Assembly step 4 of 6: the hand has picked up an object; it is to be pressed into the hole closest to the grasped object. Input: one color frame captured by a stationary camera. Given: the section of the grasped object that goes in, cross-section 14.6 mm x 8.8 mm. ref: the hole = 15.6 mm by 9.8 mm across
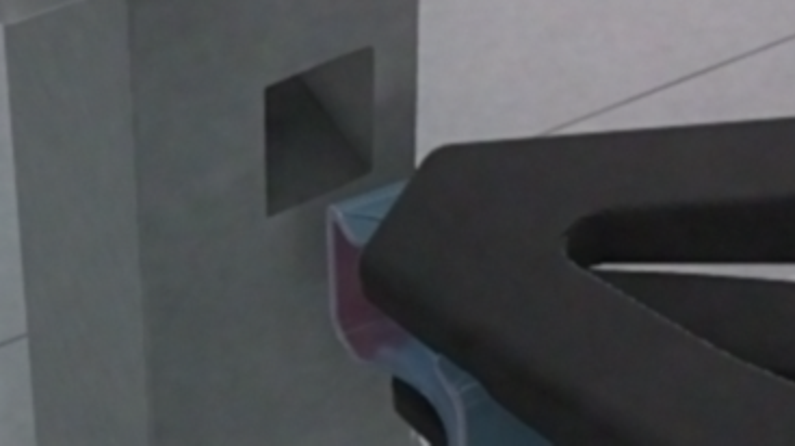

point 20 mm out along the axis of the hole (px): (446, 302)
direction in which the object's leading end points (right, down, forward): [-0.49, -0.58, 0.65]
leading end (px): (377, 243)
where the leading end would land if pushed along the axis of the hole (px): (306, 147)
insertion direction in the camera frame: [-0.53, -0.61, 0.59]

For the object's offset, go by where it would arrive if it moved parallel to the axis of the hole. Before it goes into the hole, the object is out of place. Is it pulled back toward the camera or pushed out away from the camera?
Pushed out

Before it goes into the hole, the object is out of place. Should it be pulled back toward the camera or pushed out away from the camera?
Pulled back

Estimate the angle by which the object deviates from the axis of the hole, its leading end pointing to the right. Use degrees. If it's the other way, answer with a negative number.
1.0
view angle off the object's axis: 51.6°
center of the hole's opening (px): (319, 131)
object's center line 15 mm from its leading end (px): (467, 371)

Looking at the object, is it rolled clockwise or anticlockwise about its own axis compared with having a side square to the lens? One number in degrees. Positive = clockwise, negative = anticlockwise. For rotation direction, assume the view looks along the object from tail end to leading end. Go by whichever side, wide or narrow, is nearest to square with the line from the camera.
22.0

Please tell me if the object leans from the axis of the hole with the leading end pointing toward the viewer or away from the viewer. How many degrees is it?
4.4° away

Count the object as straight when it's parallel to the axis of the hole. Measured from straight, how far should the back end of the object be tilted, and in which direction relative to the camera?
4.4°, away from the camera
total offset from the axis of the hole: 1.7 mm
